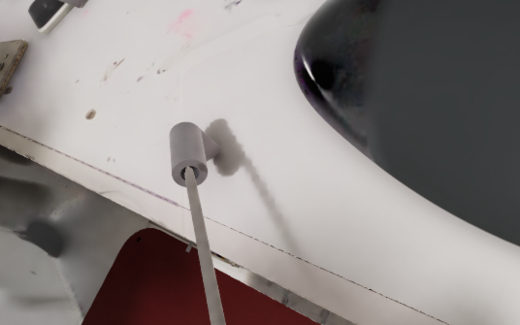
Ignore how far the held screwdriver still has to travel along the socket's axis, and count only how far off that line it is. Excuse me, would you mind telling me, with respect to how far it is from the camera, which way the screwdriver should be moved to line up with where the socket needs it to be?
Farther from the camera

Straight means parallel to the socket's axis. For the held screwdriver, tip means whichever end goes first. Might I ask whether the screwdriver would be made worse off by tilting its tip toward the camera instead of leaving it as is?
Yes

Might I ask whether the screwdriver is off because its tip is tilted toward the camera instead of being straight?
Yes

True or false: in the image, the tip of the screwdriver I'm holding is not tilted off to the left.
False
